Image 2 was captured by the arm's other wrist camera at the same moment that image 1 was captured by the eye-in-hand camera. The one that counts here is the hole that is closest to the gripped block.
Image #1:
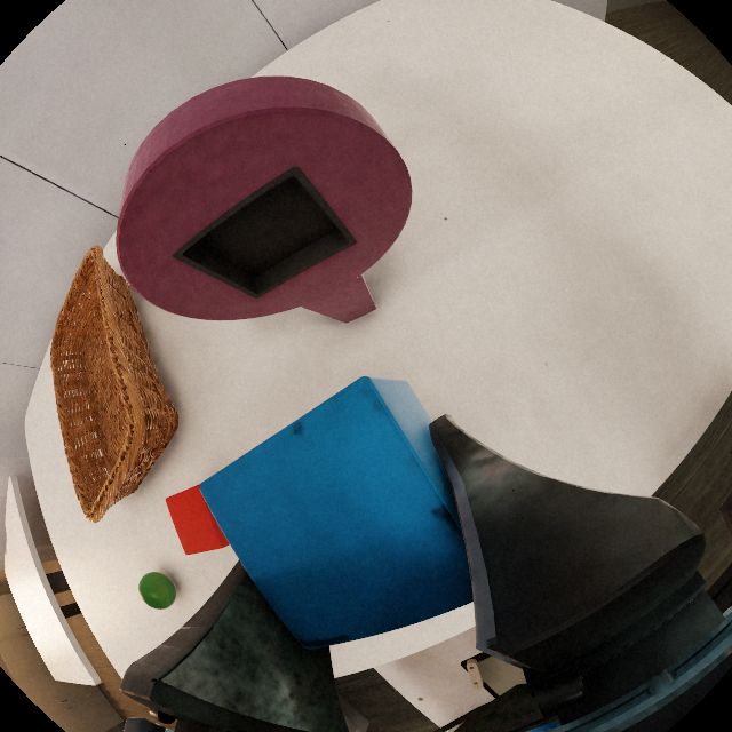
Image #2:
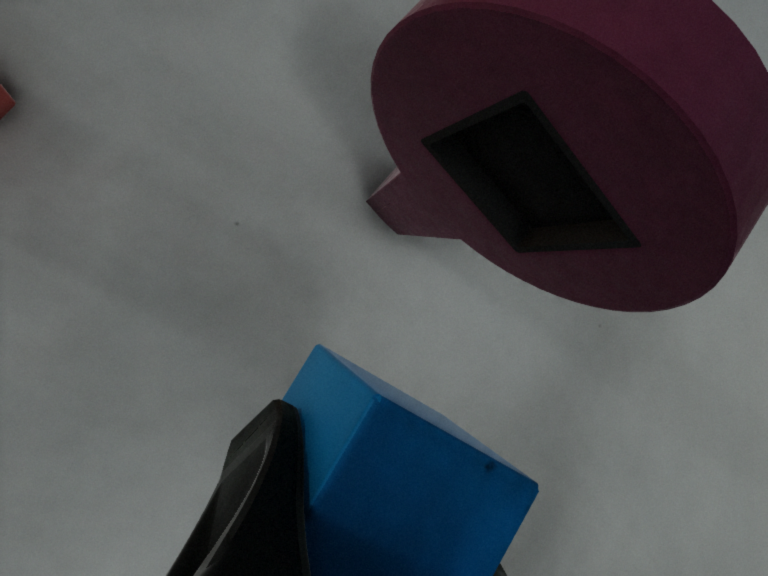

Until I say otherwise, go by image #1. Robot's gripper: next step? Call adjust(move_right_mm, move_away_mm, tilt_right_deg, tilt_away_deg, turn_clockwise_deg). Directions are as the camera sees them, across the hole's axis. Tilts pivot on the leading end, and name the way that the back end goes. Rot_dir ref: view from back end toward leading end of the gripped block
adjust(2.9, 20.8, -12, 0, -1)
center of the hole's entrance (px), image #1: (270, 245)
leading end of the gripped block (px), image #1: (313, 426)
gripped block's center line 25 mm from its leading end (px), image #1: (361, 506)
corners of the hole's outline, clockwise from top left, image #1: (181, 254), (293, 174), (349, 242), (257, 294)
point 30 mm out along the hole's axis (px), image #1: (286, 305)
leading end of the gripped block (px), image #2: (418, 407)
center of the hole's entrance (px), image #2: (520, 188)
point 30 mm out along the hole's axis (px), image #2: (467, 255)
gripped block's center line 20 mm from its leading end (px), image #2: (379, 475)
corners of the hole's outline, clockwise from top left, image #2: (428, 144), (524, 101), (629, 240), (517, 247)
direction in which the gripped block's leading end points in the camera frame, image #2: [0.52, -0.85, 0.10]
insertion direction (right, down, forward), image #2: [0.62, -0.75, 0.25]
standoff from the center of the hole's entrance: 78 mm
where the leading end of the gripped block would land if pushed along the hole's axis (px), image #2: (576, 194)
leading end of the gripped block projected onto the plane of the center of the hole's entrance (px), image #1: (255, 213)
